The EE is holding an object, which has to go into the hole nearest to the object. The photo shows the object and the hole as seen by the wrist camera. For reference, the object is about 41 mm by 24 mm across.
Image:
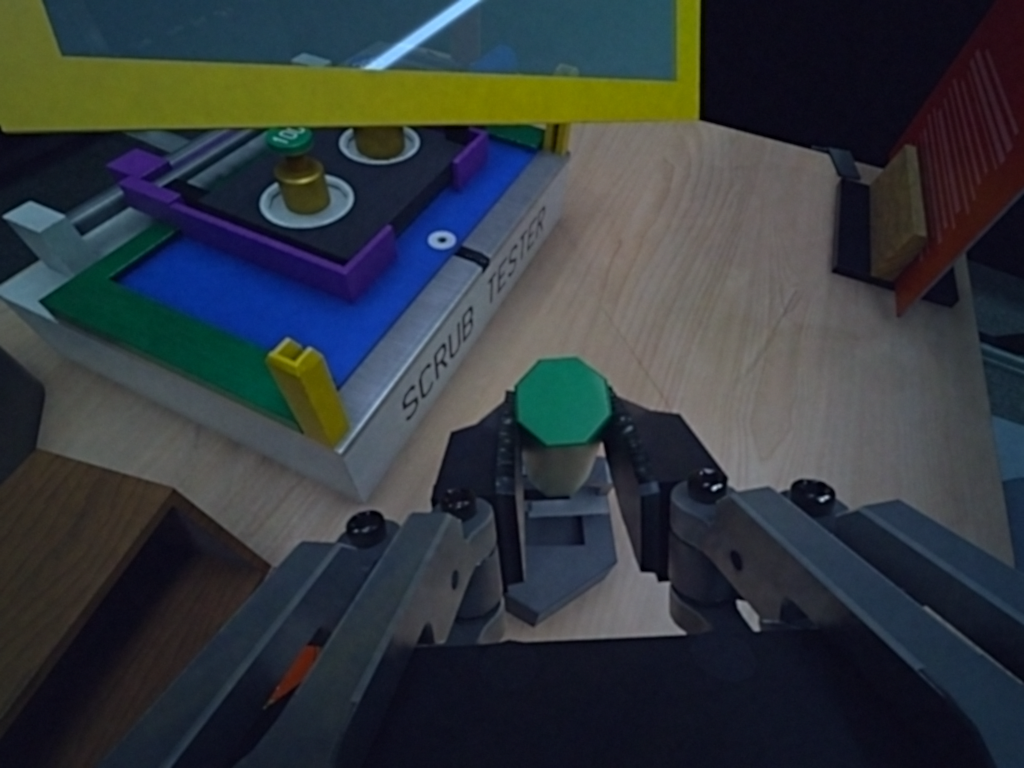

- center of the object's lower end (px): (557, 487)
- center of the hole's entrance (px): (534, 516)
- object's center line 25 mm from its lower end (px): (558, 477)
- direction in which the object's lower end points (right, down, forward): [0.07, 0.36, 0.93]
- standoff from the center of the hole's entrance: 17.3 mm
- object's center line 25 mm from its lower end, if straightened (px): (565, 460)
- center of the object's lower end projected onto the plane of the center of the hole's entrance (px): (552, 504)
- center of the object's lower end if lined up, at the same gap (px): (538, 501)
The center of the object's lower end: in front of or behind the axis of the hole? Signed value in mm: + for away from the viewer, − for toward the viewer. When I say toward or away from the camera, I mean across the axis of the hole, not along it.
8.3
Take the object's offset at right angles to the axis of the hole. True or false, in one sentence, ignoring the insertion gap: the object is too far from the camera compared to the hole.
True, it is too far from the camera.
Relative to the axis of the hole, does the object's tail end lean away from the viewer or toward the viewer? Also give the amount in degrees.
toward, 17°
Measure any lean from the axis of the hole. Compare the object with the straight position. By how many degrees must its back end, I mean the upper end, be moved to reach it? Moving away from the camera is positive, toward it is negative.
+17°
